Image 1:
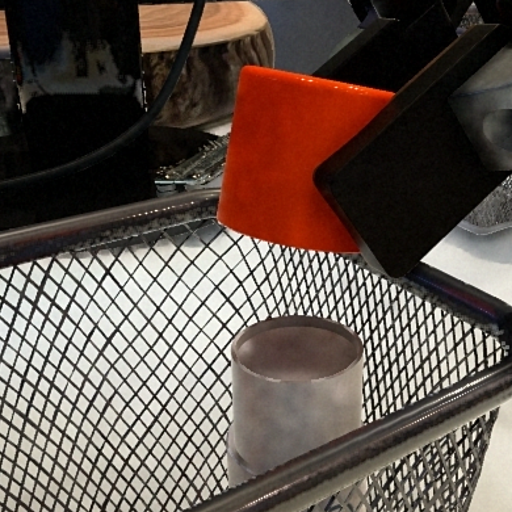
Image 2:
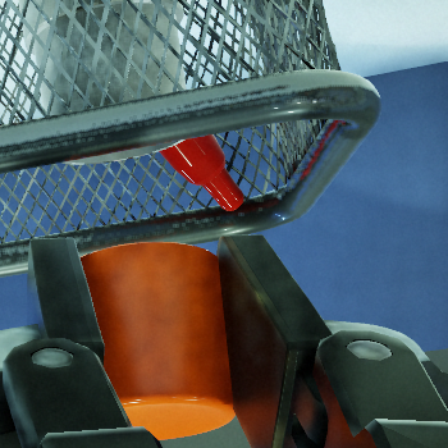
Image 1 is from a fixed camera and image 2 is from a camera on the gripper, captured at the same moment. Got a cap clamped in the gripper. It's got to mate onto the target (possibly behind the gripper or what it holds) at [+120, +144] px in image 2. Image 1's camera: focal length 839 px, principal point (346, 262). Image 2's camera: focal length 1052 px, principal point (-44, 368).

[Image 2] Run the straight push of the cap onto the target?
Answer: Not yet. Swing the cap's back end 3 degrees to the right and 15 degrees further from the camera, pivoting on its leading end. Then push it straight on.
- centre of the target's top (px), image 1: (297, 346)
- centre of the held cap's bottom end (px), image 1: (297, 231)
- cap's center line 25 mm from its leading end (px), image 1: (324, 81)
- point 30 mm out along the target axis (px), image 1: (297, 187)
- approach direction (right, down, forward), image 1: [-0.03, 0.91, 0.42]
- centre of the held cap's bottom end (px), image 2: (137, 275)
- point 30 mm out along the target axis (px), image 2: (148, 323)
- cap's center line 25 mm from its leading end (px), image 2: (150, 422)
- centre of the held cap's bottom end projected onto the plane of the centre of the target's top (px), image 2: (117, 145)
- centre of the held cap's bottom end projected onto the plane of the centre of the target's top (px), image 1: (296, 345)
